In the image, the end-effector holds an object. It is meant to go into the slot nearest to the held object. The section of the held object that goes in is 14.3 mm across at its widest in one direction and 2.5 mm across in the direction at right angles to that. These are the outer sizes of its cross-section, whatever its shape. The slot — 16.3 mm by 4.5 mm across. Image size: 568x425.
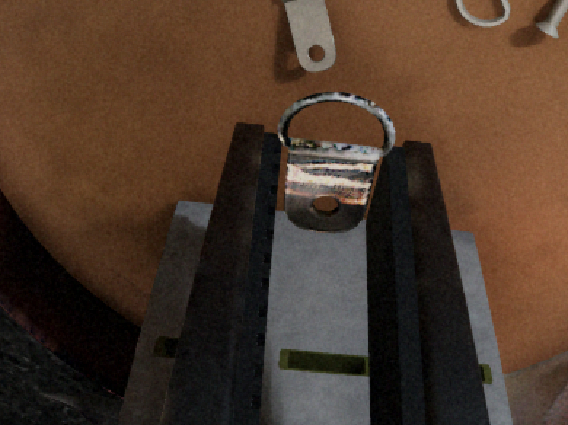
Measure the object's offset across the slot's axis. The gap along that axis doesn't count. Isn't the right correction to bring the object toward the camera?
Yes
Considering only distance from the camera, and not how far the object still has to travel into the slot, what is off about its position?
It is too far from the camera
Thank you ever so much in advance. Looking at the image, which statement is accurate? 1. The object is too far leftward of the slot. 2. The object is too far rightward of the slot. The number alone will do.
1
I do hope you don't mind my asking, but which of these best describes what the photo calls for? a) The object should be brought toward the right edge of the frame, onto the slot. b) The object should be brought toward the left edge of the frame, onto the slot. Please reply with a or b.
a
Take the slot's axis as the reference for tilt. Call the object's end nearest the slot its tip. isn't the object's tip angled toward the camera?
no
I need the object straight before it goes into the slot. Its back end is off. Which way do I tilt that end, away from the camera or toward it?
Away from the camera.
